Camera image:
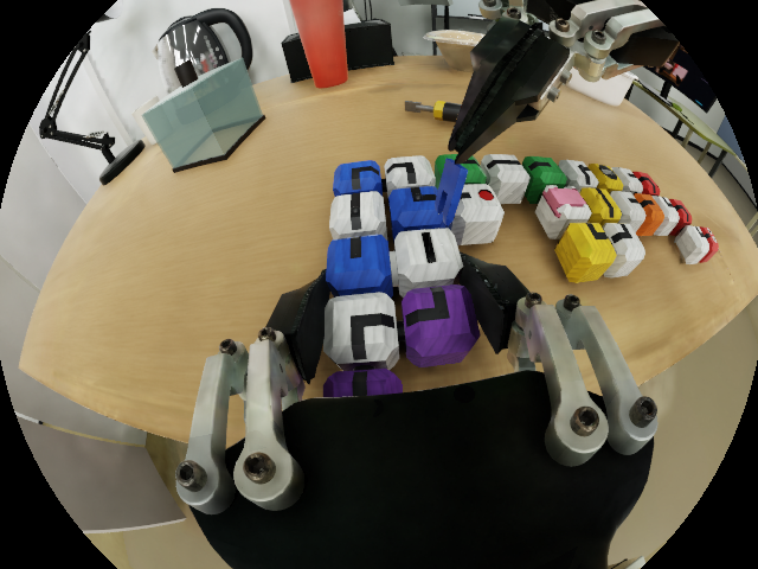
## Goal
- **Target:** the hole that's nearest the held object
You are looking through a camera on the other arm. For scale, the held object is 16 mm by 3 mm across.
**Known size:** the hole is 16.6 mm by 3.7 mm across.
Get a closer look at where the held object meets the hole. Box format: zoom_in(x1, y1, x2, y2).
zoom_in(360, 150, 510, 300)
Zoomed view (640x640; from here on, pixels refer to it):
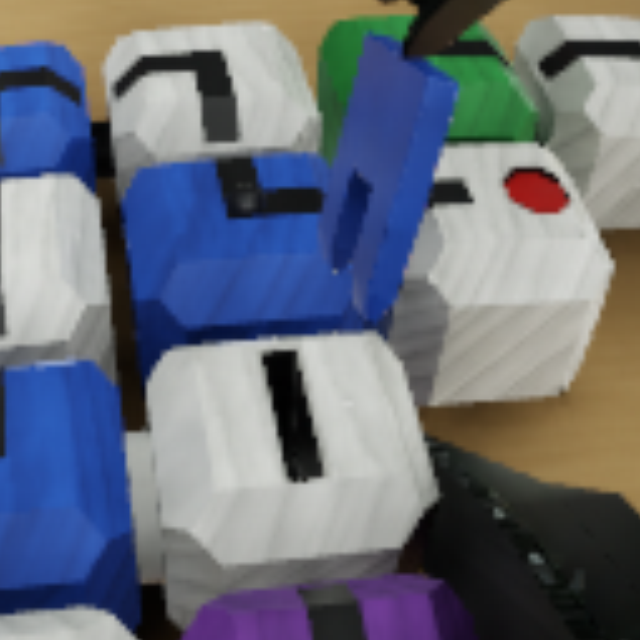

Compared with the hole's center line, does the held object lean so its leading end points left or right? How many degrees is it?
Left, 9.1°

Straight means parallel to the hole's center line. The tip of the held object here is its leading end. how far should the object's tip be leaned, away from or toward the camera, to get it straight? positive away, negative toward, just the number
+23.4°

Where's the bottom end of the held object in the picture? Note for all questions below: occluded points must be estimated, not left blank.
(347, 289)

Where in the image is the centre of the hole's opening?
(292, 409)

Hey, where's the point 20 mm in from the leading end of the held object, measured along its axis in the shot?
(404, 80)

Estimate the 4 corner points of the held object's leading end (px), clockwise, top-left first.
(314, 254), (335, 257), (383, 328), (361, 325)

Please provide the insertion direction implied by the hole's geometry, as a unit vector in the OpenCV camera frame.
[0.09, 0.51, 0.85]

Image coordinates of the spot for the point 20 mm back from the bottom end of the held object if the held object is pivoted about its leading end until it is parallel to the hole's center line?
(366, 111)
